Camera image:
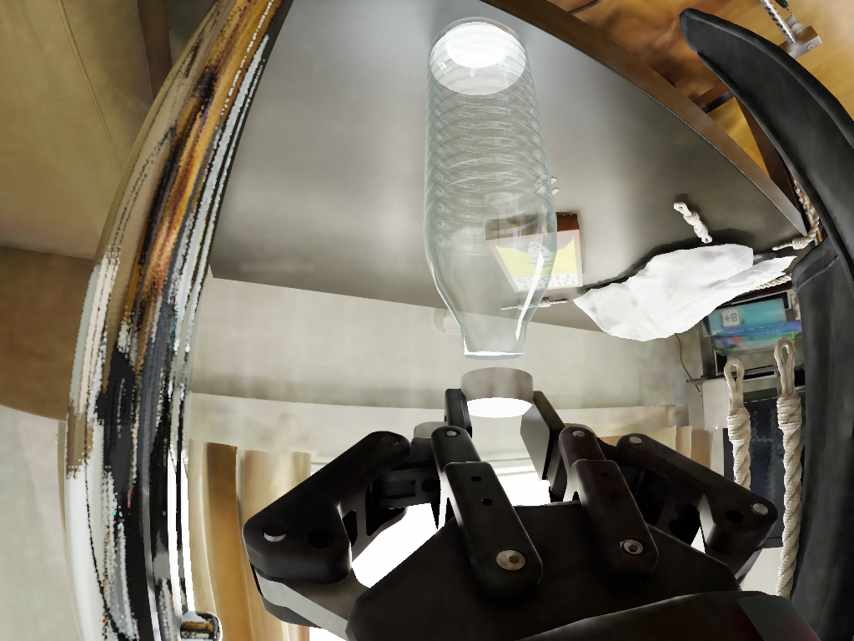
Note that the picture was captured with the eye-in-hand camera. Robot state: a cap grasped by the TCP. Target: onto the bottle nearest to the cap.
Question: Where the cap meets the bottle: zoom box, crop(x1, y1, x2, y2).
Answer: crop(440, 320, 560, 440)
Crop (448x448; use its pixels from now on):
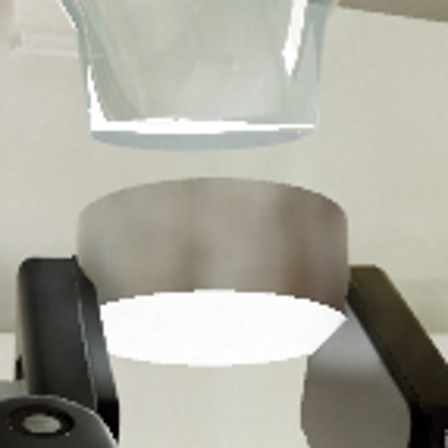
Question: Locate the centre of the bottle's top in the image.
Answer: (203, 132)
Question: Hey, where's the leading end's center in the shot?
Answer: (212, 225)
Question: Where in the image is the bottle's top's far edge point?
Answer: (204, 151)
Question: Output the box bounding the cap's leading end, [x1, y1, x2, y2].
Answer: [77, 177, 347, 266]
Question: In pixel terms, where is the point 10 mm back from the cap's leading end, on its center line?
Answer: (211, 313)
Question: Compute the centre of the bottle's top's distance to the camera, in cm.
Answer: 16.9 cm
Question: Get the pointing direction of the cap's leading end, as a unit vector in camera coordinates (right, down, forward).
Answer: [0.06, -0.89, 0.46]
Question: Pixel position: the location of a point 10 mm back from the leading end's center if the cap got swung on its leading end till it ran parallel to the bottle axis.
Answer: (213, 316)
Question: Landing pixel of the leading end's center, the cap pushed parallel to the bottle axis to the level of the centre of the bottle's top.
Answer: (210, 133)
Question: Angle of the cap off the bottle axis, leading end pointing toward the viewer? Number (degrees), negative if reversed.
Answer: -13
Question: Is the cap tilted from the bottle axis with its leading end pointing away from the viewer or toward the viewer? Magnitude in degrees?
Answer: 13° away
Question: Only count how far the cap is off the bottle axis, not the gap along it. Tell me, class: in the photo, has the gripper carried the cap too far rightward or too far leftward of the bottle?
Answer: It has carried it too far rightward.
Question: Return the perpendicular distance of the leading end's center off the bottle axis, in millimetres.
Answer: 1
